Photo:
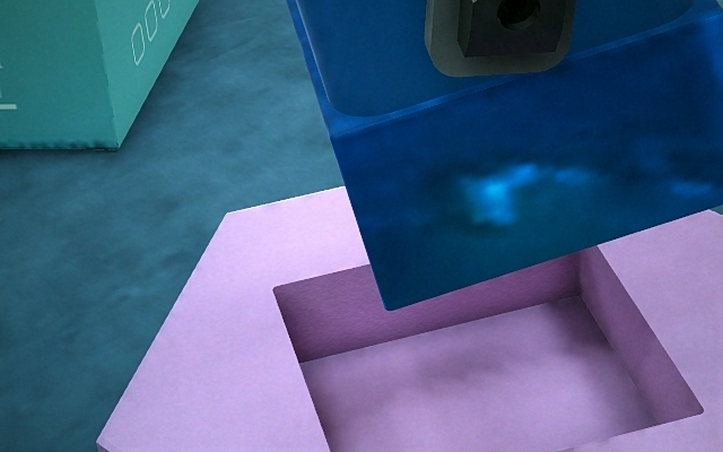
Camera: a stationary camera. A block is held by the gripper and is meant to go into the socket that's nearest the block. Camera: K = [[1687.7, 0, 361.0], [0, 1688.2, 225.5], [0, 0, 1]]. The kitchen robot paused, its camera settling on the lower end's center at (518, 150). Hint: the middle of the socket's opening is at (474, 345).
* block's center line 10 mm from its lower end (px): (508, 107)
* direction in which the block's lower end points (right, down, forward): [0.24, 0.75, 0.61]
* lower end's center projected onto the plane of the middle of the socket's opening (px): (531, 355)
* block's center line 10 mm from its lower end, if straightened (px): (516, 104)
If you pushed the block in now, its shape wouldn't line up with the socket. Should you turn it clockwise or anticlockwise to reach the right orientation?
Turn it anticlockwise.
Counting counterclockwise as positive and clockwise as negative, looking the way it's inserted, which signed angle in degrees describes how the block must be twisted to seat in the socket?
4°
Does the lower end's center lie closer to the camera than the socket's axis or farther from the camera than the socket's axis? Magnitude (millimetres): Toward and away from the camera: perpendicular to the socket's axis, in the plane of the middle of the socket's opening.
4.3 mm closer
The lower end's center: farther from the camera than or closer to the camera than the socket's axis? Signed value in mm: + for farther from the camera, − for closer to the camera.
-4.3
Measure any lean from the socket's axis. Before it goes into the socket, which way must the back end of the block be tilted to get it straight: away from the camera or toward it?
The back end must be tilted 4° away from the camera.
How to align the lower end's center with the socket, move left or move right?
left
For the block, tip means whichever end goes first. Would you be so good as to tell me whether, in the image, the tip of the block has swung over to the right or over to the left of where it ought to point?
It has swung 8° over to the right.
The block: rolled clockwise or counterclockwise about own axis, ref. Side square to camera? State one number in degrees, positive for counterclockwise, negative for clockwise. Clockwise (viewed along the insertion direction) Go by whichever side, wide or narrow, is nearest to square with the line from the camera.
7
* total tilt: 9°
